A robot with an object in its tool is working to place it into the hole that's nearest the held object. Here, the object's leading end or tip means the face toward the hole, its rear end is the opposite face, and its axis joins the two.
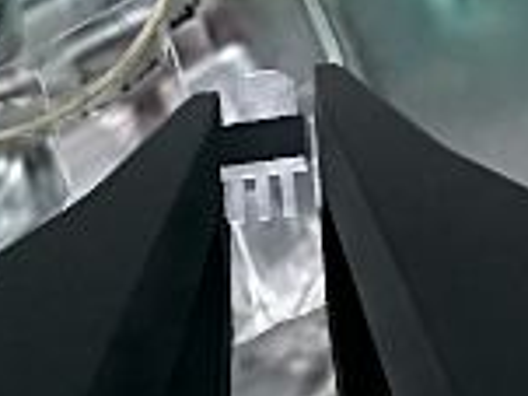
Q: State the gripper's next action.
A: It's lined up and straight, so push it straight in.

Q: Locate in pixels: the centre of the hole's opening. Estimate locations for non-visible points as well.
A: (312, 196)

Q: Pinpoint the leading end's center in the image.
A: (281, 166)

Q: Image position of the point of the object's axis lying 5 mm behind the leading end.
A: (269, 153)

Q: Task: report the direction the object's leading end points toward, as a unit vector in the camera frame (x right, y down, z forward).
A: [0.24, 0.29, 0.93]

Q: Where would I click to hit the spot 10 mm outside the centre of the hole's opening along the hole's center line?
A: (292, 176)

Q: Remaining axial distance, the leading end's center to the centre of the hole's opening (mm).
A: 10.5 mm

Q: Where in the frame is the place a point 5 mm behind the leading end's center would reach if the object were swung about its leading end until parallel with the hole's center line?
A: (269, 154)

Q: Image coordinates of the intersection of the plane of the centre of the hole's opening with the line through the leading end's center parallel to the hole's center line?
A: (302, 188)
